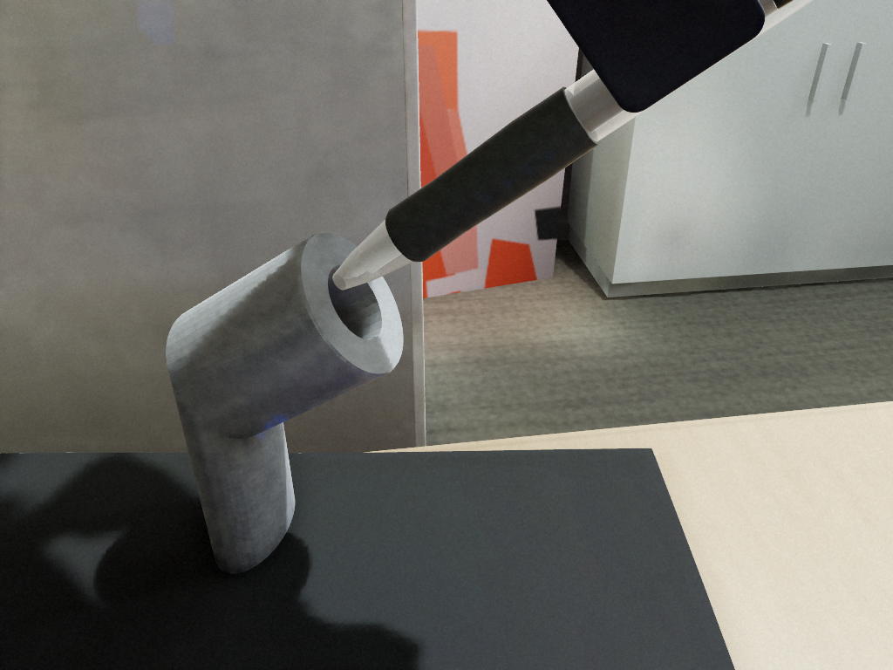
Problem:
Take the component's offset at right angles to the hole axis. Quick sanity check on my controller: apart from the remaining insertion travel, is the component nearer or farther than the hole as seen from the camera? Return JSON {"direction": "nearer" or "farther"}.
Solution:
{"direction": "nearer"}

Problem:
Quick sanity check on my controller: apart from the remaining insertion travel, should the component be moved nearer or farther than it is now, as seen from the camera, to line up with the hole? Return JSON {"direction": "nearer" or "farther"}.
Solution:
{"direction": "farther"}

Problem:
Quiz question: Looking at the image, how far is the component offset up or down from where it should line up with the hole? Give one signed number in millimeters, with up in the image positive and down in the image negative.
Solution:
+5.1 mm

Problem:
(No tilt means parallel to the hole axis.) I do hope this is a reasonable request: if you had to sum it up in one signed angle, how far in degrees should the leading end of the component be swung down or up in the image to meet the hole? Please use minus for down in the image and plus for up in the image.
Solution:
+5°
